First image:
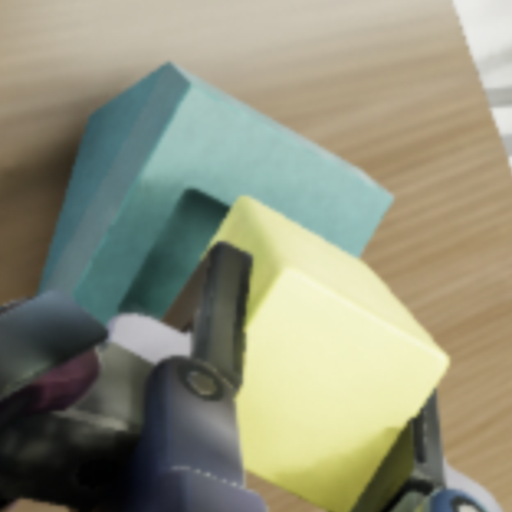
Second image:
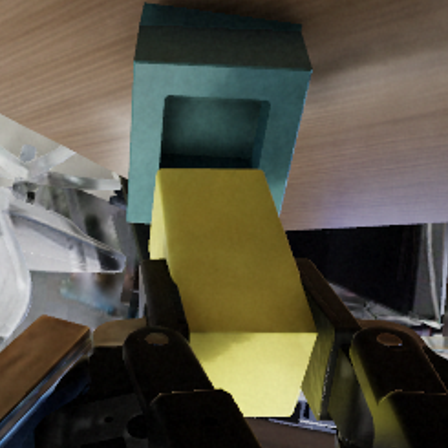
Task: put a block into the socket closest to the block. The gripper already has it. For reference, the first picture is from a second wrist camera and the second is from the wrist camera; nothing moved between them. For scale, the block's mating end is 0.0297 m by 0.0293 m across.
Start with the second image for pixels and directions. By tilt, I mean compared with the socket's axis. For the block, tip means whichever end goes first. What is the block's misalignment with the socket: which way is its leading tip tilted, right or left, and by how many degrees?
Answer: Left, 7.2 degrees
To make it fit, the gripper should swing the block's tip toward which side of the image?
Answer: Right
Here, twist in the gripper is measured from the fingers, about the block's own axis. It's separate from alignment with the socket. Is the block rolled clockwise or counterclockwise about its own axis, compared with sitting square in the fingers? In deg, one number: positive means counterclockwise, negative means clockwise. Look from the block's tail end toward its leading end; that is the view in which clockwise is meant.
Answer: -0.8
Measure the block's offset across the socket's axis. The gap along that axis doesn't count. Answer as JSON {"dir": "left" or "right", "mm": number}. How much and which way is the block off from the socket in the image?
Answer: {"dir": "left", "mm": 2.8}
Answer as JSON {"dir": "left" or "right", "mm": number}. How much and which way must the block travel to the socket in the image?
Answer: {"dir": "right", "mm": 2.8}
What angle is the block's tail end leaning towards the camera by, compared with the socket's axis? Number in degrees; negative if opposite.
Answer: -2.0
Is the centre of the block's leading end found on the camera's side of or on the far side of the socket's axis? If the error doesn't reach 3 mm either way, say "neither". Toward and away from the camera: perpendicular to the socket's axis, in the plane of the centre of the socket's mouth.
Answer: Far side
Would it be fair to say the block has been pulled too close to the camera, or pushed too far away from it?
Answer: pushed
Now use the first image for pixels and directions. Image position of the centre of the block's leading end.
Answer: (267, 297)
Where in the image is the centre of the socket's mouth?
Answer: (215, 282)
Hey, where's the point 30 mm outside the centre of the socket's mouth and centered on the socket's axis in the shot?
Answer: (245, 332)
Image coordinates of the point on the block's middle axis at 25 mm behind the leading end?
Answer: (284, 333)
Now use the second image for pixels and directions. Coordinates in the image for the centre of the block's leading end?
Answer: (203, 210)
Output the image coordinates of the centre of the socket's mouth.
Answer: (211, 143)
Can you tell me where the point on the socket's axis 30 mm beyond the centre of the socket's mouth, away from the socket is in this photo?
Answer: (213, 201)
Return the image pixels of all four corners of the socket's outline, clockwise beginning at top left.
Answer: (164, 94), (271, 100), (254, 188), (157, 181)
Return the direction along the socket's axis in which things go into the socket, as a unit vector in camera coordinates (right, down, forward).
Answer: [0.13, -0.63, 0.76]
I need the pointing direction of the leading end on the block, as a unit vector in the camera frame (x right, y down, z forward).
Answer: [0.00, -0.65, 0.76]
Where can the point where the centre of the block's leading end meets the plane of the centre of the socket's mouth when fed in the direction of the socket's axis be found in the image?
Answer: (202, 162)
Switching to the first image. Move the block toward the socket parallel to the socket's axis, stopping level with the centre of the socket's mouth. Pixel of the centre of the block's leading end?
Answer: (240, 257)
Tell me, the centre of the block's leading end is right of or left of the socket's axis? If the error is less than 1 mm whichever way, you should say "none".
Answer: Right
